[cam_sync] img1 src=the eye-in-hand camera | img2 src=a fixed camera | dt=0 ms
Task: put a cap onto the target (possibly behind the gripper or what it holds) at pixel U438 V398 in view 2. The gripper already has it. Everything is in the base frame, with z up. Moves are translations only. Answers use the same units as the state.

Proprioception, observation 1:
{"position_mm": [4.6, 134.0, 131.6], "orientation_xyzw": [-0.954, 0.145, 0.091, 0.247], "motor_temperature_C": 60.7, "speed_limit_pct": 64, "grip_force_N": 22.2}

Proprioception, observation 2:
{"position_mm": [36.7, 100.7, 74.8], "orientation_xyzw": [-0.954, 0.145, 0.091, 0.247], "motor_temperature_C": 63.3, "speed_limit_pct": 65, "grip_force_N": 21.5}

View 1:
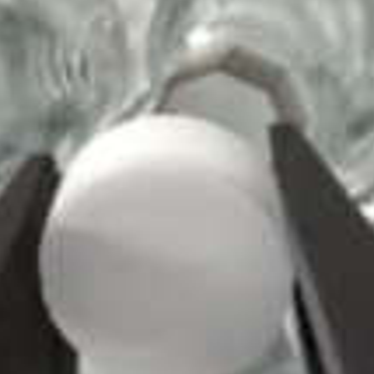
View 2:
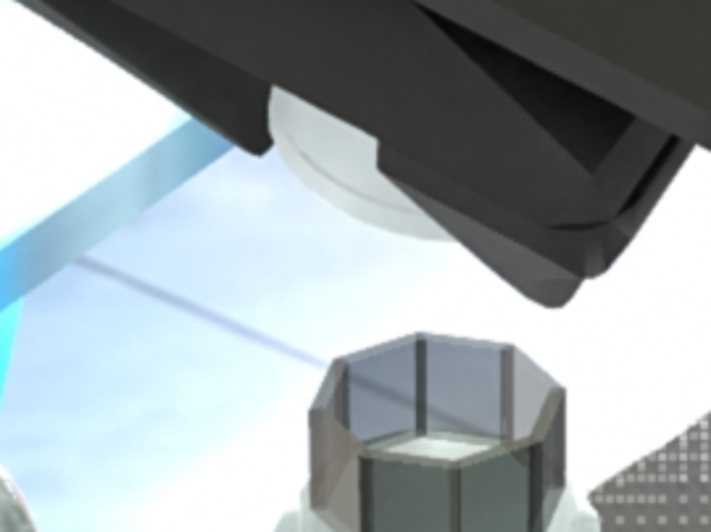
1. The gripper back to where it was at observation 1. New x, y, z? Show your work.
Now at [36.7, 100.7, 74.8]
Move by [-32.1, 33.3, 56.8]
x: 36.7 - 32.1 = 4.6
y: 100.7 + 33.3 = 134.0
z: 74.8 + 56.8 = 131.6
=> [4.6, 134.0, 131.6]

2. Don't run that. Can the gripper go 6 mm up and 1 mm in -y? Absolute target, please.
[36.7, 99.7, 80.8]

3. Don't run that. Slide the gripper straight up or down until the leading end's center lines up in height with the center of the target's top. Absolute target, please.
[36.7, 100.7, 47.1]
